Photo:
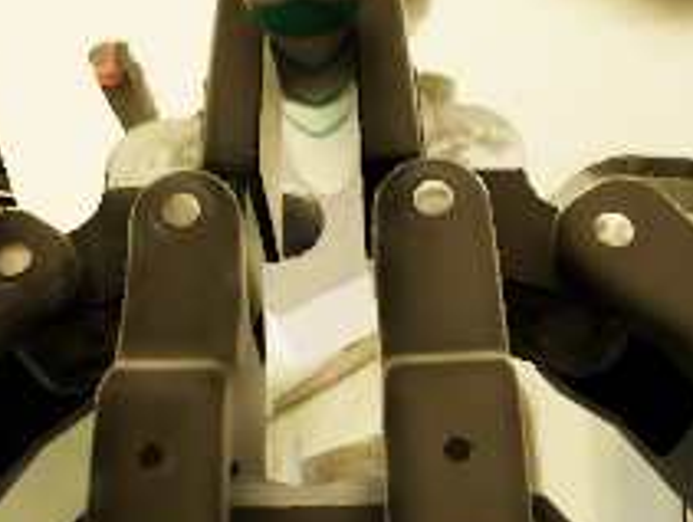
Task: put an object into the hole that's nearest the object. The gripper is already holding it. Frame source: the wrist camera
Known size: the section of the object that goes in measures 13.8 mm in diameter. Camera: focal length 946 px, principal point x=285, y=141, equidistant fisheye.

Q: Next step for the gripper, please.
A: Tilt the object's rear end 5 degrees away from the camera, pivoting on its leading end. Move the object 11 mm left and 2 mm towards the camera. Then push it straight in.

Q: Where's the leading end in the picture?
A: x=327, y=175

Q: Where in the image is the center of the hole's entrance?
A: x=285, y=221

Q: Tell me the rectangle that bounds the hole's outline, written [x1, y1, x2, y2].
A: [246, 185, 324, 258]

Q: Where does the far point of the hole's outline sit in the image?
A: x=278, y=185

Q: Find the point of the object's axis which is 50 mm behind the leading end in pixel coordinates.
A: x=317, y=84

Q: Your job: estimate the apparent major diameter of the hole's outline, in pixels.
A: 78 px

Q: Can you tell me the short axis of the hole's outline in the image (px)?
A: 73 px

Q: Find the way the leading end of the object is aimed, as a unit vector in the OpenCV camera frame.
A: [0.08, 0.32, 0.94]

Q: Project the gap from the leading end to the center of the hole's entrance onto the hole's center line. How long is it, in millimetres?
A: 18 mm

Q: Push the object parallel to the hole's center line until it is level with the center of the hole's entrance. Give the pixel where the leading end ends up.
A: x=331, y=204

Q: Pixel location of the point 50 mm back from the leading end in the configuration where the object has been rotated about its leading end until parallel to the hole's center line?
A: x=312, y=61
